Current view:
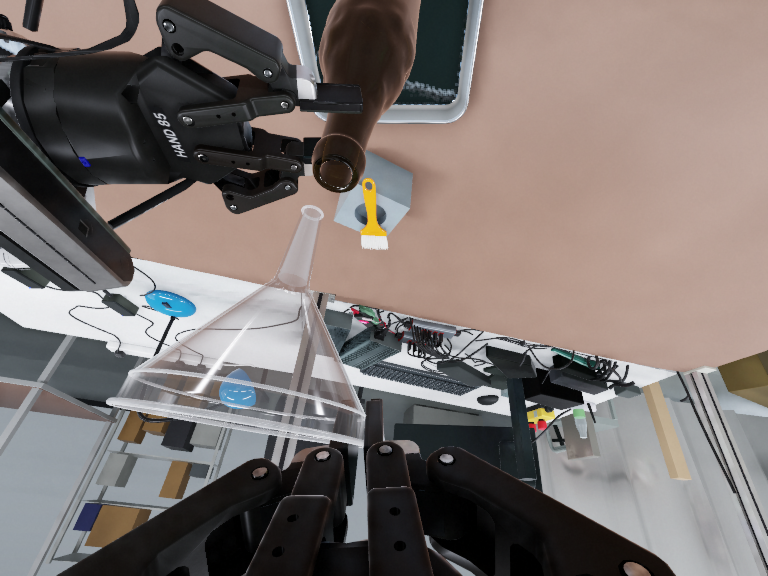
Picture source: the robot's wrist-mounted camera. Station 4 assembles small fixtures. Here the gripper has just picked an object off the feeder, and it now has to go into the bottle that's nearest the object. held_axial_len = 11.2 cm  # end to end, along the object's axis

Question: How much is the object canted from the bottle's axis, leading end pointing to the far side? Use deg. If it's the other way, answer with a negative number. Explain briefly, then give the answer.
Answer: If it were straight, the object would be seen about 47° from end-on
It's seen about 55° from end-on
Its back end leans 55 - 47 = 8° to the far side, so its leading end points to the near side
Answer: -8

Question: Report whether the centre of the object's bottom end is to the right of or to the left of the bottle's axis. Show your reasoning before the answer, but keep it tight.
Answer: Leading end at (312, 211), bottle at (335, 175)
Gap along the axis ≈ 34.4 mm
Pushed straight in, it lands at (324, 170)
Its miss has a component of 11.5 px left
Scale that way ≈ 1.71 px/mm
Offset = 11.5 / 1.71 = 6.7 mm
Answer: Left

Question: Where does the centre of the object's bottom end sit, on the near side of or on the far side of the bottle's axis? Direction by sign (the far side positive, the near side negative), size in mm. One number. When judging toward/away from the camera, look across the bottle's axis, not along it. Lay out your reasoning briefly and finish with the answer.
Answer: Leading end at (312, 211), bottle at (335, 175)
Gap along the axis ≈ 34.4 mm
Pushed straight in, it lands at (324, 170)
Its miss has a component of 0.4 px to the near side
Scale that way ≈ 1.3 px/mm
Offset = 0.4 / 1.3 = 0.3 mm
Answer: -0.3

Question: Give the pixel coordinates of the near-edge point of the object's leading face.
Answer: (314, 205)

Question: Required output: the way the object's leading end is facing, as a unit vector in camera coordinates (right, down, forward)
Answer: [0.15, -0.89, 0.44]

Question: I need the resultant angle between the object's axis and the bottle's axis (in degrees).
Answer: 7°
